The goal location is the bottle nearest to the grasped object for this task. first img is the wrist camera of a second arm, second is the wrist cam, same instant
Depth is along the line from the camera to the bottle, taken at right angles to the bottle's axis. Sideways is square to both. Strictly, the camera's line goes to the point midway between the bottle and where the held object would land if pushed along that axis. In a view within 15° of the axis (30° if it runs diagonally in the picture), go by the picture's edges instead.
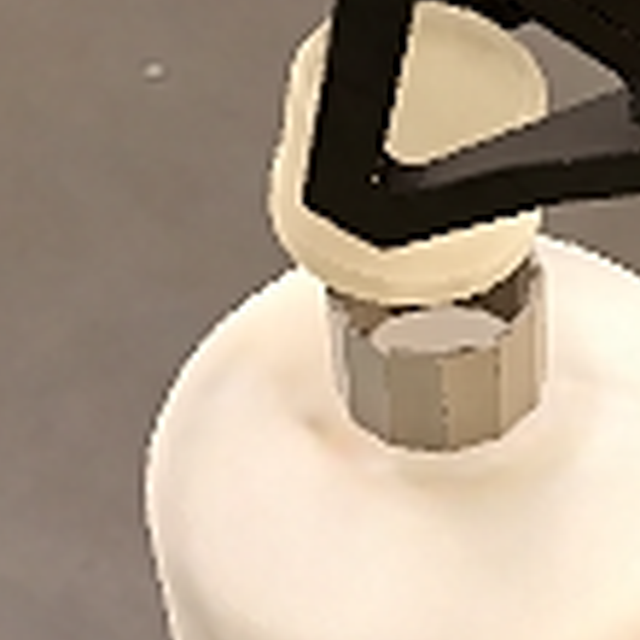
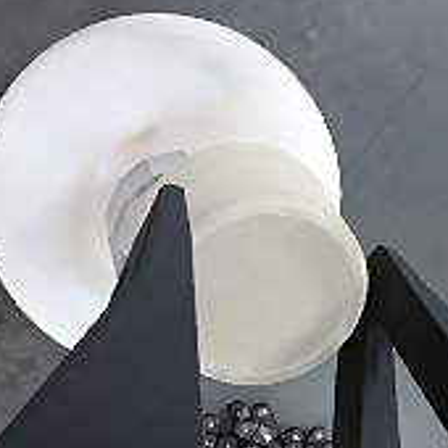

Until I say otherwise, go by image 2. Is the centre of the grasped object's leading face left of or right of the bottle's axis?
right
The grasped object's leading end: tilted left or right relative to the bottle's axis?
right
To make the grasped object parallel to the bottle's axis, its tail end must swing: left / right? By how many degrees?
right, 6°
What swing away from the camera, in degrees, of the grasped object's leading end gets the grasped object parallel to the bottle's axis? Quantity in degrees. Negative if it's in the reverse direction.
6
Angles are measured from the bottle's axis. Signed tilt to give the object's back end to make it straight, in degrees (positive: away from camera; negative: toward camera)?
-6°
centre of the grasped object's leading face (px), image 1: [405, 209]
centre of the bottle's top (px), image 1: [435, 279]
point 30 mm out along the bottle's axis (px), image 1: [424, 129]
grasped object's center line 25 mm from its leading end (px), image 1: [421, 86]
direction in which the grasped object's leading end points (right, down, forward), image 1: [-0.18, 0.62, 0.77]
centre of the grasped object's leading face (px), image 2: [238, 238]
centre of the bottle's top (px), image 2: [189, 245]
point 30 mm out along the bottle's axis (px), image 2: [215, 296]
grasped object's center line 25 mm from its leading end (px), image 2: [262, 299]
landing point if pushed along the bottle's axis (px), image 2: [232, 230]
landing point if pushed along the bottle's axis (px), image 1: [407, 240]
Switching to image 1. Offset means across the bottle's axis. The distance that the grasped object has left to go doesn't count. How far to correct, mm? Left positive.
-3.6 mm
